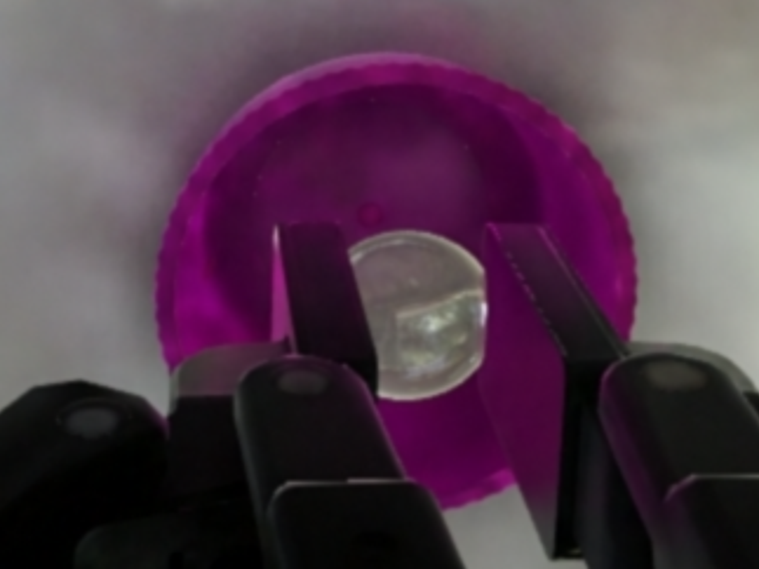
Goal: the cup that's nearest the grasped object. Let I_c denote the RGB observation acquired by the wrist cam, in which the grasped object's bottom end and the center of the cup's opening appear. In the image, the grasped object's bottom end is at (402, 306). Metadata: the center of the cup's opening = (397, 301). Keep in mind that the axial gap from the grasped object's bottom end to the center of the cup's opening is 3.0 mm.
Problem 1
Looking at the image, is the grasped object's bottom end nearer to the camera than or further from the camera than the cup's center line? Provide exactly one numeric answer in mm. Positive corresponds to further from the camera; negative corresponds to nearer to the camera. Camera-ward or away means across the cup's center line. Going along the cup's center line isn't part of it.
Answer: -0.4

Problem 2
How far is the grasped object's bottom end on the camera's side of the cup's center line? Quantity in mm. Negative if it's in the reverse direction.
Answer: 0.4

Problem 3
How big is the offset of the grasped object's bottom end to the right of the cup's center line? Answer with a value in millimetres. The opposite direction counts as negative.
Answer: 0.4

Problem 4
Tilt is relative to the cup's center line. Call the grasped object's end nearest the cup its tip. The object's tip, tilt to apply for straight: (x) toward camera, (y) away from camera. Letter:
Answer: y

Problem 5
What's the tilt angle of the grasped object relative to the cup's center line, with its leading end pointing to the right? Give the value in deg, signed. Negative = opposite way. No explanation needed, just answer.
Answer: -1
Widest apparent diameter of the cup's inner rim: 447 px
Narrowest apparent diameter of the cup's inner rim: 414 px
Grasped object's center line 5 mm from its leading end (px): (409, 325)
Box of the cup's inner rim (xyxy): [174, 84, 619, 502]
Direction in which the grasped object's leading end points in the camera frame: [-0.04, -0.28, 0.96]
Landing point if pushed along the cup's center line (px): (399, 297)
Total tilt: 3°
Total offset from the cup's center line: 0.6 mm
